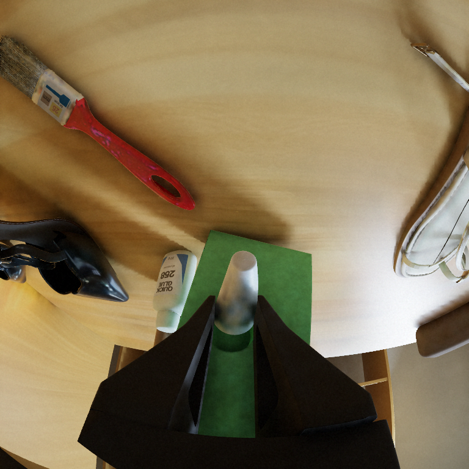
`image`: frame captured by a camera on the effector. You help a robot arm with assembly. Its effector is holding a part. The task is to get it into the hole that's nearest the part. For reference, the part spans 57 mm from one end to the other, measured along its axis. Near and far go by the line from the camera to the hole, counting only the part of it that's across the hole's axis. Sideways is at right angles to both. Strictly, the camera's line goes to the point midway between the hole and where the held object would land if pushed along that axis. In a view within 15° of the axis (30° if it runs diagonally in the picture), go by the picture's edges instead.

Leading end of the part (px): [233, 316]
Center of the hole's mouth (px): [230, 329]
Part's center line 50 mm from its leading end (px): [242, 269]
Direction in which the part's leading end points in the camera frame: [-0.07, 0.65, 0.76]
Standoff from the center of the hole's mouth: 9.7 mm
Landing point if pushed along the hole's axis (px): [231, 321]
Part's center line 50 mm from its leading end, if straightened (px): [252, 271]
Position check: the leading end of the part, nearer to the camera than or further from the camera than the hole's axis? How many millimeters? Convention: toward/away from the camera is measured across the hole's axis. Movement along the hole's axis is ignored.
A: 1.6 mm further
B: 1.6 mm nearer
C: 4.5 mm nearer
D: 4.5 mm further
D
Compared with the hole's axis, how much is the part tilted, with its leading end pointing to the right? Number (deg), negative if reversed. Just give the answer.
4
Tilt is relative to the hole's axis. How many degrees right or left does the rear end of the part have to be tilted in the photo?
4° right.
